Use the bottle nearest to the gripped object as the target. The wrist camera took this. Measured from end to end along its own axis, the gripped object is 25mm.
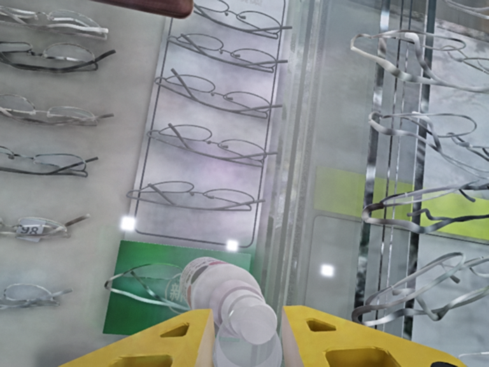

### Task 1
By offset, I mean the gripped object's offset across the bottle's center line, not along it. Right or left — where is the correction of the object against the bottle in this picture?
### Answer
Right
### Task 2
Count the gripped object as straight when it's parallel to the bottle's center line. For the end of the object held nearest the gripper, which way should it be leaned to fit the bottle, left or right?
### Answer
right
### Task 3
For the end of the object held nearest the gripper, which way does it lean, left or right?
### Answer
left
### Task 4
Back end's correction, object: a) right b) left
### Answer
a
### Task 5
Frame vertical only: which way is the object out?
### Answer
Toward the bottom
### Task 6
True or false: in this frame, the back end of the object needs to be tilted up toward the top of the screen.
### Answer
False
